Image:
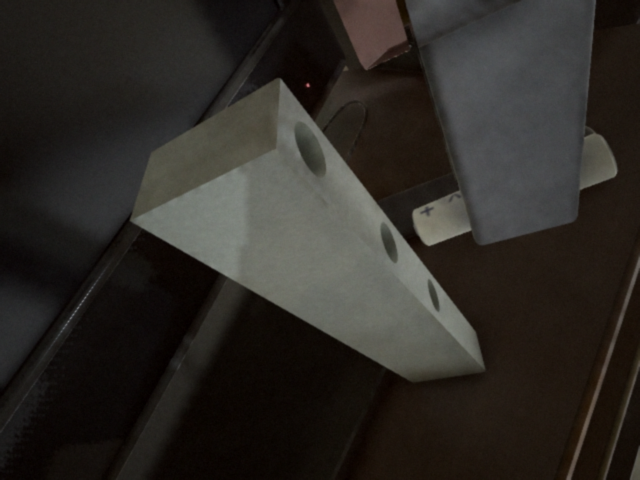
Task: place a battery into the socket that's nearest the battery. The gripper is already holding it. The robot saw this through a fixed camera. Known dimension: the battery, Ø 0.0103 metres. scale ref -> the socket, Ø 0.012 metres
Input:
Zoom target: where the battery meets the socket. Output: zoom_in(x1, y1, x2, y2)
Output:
zoom_in(350, 160, 480, 290)
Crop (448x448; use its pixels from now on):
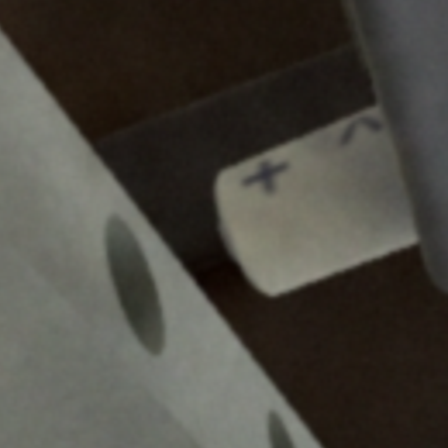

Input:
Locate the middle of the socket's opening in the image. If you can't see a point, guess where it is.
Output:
(135, 284)

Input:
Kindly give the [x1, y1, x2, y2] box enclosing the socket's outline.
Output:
[104, 214, 165, 356]

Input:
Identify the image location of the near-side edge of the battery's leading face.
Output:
(213, 245)

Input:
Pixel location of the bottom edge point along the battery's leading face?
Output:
(254, 301)

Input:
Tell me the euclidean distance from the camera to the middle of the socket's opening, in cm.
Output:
10.9 cm

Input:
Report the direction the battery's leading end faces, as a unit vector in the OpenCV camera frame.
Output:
[-0.82, 0.36, 0.45]

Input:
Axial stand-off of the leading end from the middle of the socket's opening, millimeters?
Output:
8.4 mm

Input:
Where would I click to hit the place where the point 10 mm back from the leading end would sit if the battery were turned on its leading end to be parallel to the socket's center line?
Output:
(358, 199)

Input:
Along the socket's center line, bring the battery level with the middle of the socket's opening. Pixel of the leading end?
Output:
(128, 273)

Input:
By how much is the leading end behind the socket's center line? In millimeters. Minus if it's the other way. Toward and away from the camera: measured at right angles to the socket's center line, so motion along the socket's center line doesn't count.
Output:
-1.1

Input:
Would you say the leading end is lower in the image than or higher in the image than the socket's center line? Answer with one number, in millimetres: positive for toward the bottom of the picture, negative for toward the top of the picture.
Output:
-1.1

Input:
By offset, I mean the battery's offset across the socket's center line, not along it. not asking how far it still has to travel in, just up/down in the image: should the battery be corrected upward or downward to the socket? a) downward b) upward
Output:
a

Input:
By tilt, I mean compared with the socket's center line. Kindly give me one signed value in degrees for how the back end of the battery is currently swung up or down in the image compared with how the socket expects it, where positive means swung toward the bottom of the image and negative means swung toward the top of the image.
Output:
-4°

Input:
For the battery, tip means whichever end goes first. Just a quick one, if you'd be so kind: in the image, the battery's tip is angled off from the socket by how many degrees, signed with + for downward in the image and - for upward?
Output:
+4°
